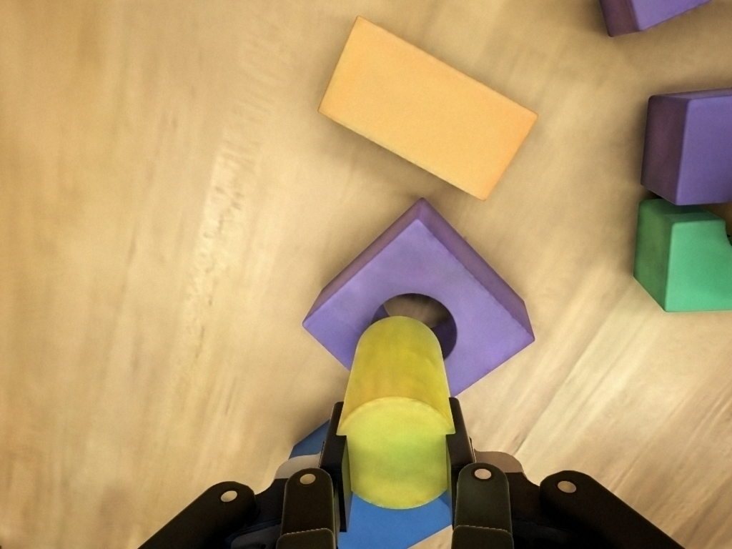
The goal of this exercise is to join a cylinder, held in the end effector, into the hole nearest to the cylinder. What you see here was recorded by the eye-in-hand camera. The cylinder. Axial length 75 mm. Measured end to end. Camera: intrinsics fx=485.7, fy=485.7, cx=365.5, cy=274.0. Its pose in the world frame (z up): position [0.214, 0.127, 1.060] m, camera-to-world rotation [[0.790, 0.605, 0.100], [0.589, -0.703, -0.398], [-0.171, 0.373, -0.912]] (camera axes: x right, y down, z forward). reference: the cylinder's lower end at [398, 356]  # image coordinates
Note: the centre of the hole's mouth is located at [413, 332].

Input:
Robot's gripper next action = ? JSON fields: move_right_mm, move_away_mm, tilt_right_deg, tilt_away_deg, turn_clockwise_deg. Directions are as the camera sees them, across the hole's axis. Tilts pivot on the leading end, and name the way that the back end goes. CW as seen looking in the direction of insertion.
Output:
{"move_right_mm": 4.5, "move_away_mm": -9.2, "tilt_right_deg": -4, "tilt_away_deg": 9, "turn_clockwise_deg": 0}
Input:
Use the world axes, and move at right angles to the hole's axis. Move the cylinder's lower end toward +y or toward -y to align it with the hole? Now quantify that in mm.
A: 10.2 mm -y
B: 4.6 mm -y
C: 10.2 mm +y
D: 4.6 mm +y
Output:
C
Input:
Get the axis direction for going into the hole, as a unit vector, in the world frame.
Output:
[0.00, 0.00, -1.00]
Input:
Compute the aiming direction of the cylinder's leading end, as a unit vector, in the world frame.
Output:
[0.01, -0.17, -0.98]
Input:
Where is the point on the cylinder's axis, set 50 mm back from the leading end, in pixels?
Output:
[397, 414]
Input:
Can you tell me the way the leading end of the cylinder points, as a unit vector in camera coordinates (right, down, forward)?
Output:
[0.07, -0.24, 0.97]
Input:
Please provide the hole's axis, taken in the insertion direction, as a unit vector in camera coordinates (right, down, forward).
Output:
[0.17, -0.37, 0.91]
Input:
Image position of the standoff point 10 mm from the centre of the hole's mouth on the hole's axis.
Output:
[411, 343]
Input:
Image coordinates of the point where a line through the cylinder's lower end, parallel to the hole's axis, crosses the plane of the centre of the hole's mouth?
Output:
[400, 347]
